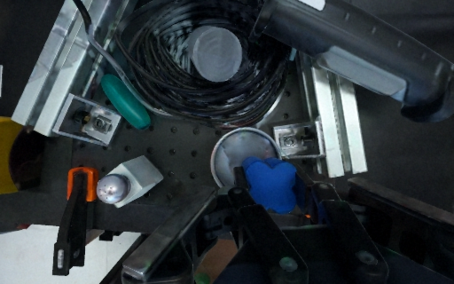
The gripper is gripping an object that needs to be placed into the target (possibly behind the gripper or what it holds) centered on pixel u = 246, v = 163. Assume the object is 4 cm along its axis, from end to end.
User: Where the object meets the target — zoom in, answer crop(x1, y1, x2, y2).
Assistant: crop(190, 90, 340, 240)
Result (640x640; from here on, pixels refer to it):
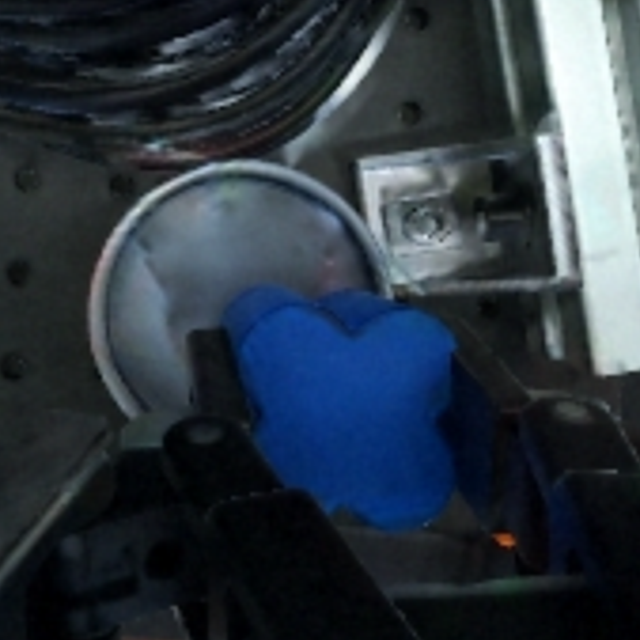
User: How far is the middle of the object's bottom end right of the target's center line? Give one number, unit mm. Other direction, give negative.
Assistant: +12.6
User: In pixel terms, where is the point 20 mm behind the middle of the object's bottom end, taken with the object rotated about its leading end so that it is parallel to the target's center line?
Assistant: (325, 396)
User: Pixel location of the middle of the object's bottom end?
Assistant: (305, 375)
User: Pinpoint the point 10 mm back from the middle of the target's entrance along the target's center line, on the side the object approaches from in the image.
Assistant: (247, 319)
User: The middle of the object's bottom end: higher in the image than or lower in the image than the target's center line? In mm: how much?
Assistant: 12.4 mm lower
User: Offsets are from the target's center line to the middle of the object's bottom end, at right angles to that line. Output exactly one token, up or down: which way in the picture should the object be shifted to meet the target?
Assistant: up
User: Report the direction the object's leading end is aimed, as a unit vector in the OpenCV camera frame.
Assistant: [-0.02, -0.01, 1.00]
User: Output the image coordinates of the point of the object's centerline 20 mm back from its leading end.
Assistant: (324, 394)
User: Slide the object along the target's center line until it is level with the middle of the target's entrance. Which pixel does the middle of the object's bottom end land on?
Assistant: (301, 371)
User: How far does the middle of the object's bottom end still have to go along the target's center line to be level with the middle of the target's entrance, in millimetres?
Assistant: Hard to tell when looking along the axis: roughly 0 to 20 mm. A side view would settle it.
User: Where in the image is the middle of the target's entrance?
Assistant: (241, 313)
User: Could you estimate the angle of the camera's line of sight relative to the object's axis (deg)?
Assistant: 14
